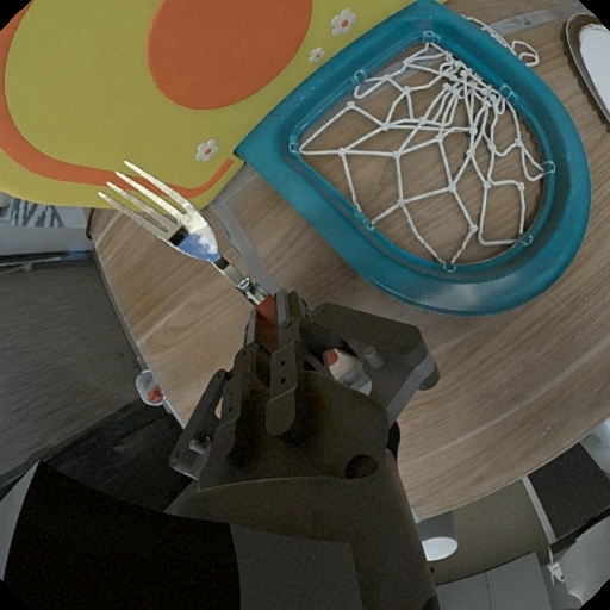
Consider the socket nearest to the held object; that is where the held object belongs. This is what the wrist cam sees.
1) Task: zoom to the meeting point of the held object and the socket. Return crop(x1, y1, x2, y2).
crop(300, 310, 420, 430)
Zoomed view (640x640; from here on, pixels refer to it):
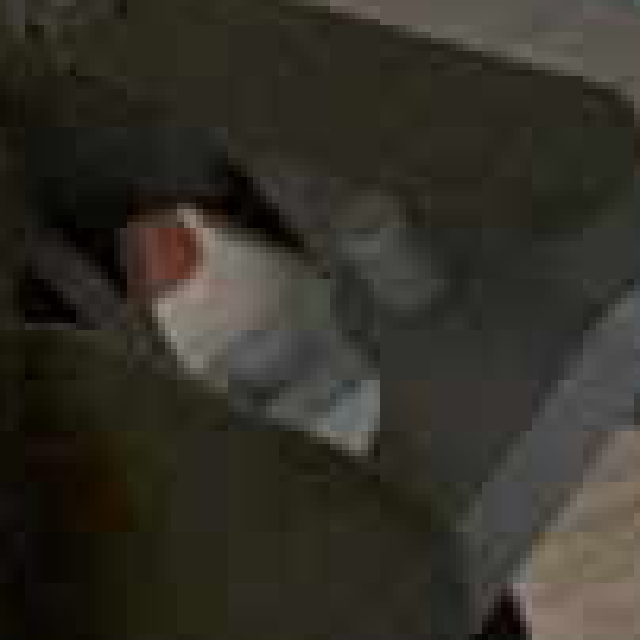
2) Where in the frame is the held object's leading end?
(167, 280)
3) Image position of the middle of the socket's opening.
(276, 366)
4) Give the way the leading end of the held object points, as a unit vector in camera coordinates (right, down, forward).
[0.55, 0.56, 0.62]
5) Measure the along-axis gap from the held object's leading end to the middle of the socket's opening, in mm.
19.2 mm
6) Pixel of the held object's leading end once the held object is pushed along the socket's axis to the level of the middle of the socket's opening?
(242, 335)
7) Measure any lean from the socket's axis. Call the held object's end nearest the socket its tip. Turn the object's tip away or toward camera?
toward
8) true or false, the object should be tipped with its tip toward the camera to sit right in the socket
true
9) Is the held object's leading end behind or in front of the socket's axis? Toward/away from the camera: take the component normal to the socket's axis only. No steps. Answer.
Behind
